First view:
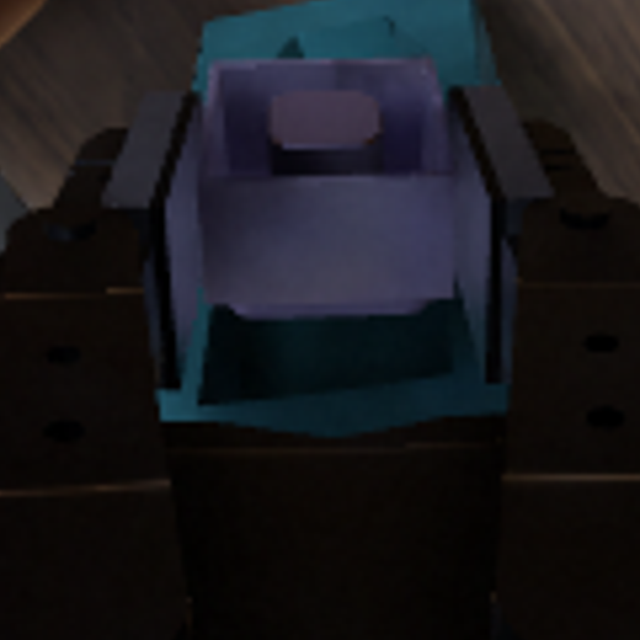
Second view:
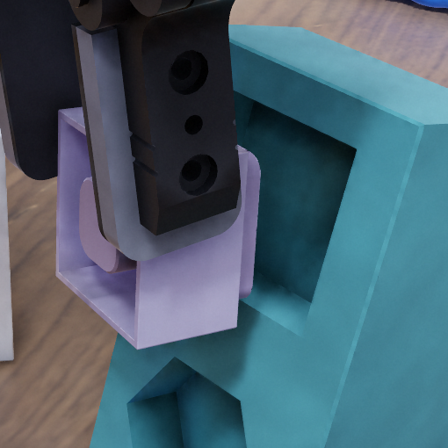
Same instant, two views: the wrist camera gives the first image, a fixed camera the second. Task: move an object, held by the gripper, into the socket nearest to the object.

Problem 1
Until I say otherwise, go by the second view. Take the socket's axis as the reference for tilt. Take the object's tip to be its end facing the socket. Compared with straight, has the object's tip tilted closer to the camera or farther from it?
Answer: Closer to the camera.
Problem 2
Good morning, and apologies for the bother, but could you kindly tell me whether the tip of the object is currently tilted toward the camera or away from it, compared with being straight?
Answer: Toward
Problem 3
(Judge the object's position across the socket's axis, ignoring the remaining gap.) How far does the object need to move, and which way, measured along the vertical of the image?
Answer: 0.6 mm toward the bottom
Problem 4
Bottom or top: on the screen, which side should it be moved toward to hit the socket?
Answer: bottom
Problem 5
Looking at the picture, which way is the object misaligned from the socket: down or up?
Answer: Up
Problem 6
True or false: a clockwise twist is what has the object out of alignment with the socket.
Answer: False
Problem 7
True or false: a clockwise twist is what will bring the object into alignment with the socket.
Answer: True
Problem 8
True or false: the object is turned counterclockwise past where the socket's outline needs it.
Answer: True
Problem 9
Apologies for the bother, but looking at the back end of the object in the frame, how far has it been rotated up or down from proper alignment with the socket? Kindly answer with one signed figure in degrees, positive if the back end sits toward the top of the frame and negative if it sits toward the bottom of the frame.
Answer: -3°
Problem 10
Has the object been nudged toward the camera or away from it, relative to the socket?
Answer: Away from it
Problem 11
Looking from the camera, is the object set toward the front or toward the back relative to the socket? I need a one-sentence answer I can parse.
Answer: It is set toward the back.
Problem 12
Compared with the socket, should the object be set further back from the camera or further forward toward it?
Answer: Further forward
